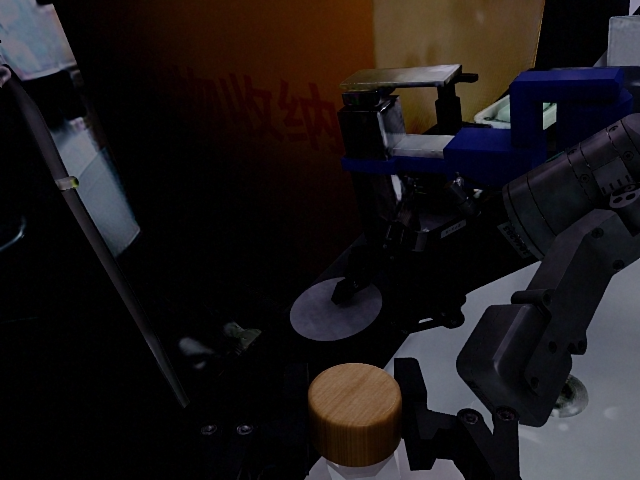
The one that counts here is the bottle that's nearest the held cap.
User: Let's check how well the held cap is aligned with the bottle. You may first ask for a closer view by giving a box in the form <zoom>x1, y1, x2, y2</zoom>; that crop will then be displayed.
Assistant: <zoom>270, 330, 420, 480</zoom>
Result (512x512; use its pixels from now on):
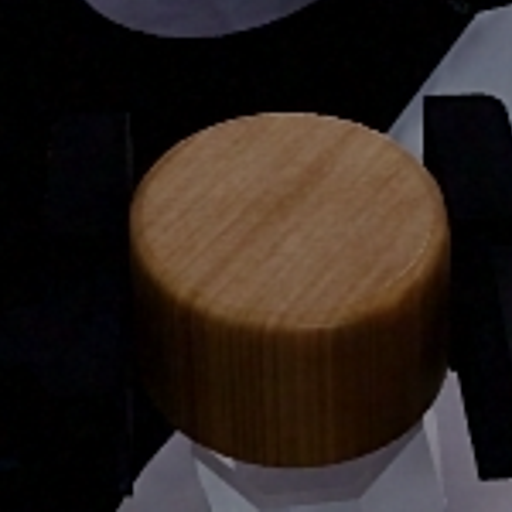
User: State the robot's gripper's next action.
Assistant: Tilt the held cap's top 11.8 degrees left and 6.3 degrees toward the camera, pivoting on its bottom. Then guide it straight on.
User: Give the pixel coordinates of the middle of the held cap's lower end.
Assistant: (291, 345)
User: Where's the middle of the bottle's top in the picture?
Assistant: (304, 396)
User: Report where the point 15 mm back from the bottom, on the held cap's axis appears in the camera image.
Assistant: (287, 221)
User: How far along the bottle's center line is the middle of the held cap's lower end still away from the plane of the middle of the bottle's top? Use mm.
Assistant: 8.3 mm
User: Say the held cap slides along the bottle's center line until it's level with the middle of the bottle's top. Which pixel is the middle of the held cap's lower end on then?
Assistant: (308, 397)
